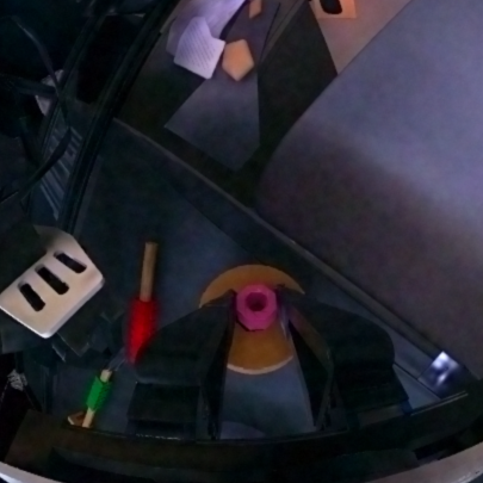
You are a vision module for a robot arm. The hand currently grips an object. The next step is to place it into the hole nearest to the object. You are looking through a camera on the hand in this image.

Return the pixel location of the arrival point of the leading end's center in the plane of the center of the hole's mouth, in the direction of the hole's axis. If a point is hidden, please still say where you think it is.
[256, 314]
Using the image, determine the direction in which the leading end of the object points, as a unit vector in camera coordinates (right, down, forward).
[0.03, 0.62, 0.79]
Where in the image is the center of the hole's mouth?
[253, 313]
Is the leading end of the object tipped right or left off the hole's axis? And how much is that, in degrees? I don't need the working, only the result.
0.4° right
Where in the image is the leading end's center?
[256, 312]
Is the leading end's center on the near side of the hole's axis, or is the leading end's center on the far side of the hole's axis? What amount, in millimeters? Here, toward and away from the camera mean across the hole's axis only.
1 mm to the near side
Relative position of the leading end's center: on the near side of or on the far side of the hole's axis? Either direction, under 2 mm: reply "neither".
neither
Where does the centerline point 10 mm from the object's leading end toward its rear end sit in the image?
[256, 304]
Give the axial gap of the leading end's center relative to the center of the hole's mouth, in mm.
3
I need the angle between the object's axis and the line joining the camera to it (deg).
25.9
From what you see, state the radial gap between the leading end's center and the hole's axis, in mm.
2
